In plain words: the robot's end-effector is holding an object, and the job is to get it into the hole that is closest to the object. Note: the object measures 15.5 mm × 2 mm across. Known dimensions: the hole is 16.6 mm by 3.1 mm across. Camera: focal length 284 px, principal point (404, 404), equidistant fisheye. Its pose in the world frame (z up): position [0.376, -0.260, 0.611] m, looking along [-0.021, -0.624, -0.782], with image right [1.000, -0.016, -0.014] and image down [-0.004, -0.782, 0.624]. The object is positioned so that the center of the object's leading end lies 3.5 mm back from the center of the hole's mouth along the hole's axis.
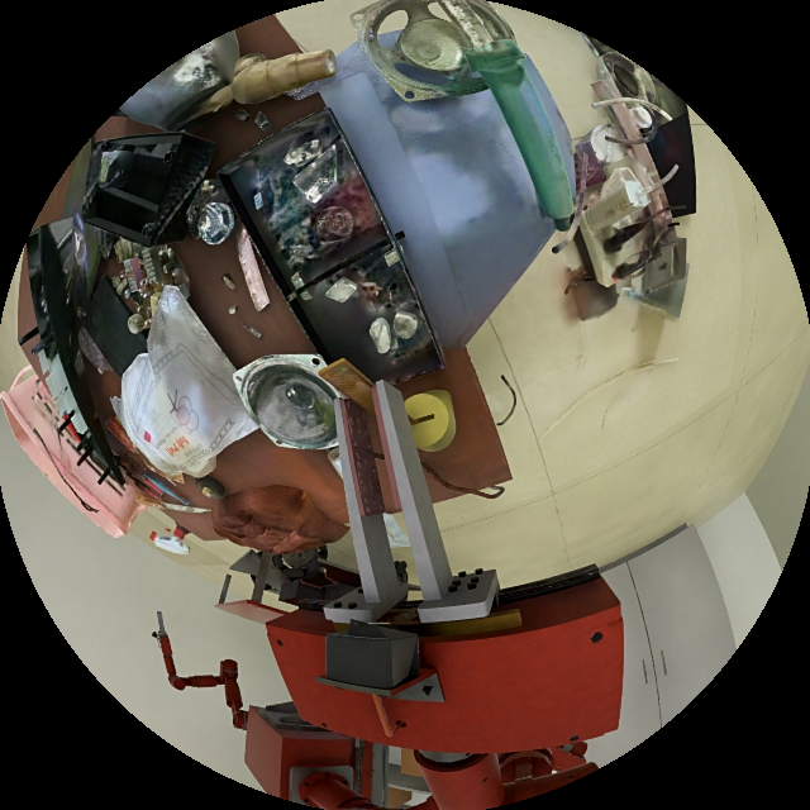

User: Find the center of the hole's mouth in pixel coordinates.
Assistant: (421, 419)

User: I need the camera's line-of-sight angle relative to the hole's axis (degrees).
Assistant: 19

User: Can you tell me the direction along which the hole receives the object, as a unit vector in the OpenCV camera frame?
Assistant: [0.32, 0.24, 0.92]

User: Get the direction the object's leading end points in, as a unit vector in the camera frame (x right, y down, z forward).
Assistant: [0.42, 0.39, 0.82]

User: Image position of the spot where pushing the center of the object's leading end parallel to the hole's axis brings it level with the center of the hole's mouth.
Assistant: (407, 428)

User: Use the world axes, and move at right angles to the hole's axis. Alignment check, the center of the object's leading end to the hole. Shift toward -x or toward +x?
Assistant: +x

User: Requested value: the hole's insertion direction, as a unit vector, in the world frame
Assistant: [0.30, -0.77, -0.57]

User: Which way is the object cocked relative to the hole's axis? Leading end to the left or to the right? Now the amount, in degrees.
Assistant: 7° right

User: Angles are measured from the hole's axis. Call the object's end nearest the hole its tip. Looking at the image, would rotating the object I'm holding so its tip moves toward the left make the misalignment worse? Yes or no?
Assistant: No

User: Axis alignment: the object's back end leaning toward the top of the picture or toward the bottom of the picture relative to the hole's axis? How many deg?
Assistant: 10° up

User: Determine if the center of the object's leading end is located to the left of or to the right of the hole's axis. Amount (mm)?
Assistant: 9 mm left

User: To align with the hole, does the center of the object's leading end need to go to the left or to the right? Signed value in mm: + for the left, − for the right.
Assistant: -9

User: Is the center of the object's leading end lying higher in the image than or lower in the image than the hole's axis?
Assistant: Lower

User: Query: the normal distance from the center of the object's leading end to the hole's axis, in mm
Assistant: 10
